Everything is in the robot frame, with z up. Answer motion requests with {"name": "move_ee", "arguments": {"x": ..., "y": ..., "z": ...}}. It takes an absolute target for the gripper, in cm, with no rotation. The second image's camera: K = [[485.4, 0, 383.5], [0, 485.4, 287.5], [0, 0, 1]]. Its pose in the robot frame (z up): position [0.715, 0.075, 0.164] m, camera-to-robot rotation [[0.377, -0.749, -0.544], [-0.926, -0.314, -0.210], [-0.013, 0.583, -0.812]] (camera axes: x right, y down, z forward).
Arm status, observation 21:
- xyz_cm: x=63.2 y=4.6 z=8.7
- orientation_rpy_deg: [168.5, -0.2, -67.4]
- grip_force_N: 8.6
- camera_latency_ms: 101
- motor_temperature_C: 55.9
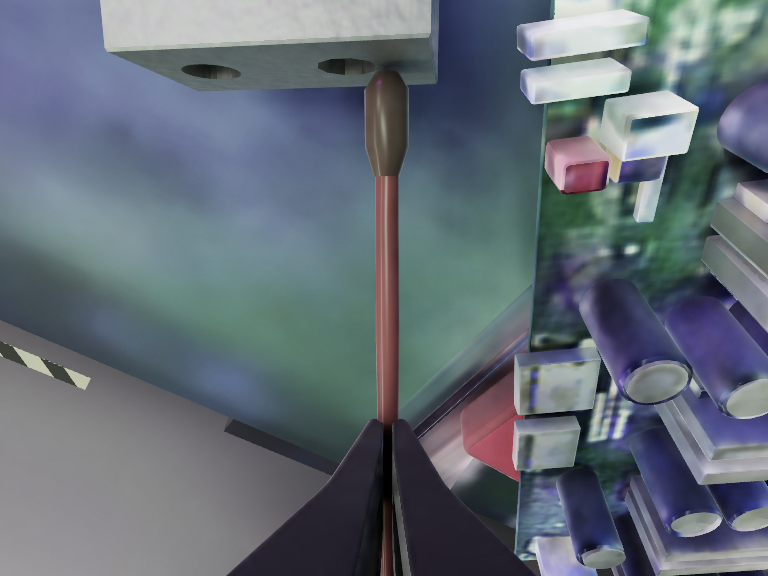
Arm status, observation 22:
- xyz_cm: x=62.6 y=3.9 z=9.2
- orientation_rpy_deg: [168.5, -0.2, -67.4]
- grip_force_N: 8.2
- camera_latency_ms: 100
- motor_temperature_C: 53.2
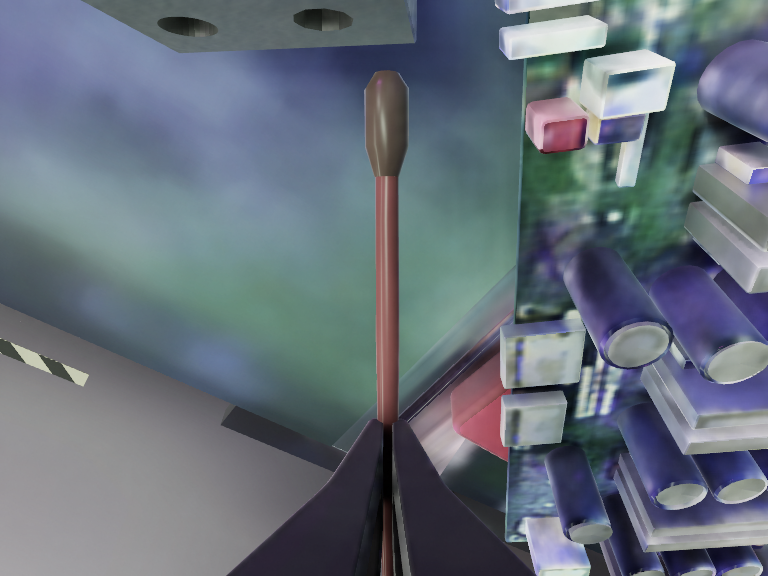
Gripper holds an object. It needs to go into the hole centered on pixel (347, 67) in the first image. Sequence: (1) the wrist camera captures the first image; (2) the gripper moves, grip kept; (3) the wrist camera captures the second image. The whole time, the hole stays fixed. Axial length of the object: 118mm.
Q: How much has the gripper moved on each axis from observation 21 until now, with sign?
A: x=-0.6 y=-0.7 z=0.5

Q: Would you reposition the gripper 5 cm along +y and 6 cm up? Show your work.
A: Now at x=62.6 y=3.9 z=9.2
Move by x=0.0 y=5.0 z=6.0
x: 62.6 + 0.0 = 62.6
y: 3.9 + 5.0 = 8.9
z: 9.2 + 6.0 = 15.2
So: {"name": "move_ee", "arguments": {"x": 62.6, "y": 8.9, "z": 15.2}}

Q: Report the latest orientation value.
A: [168.5, -0.2, -67.4]
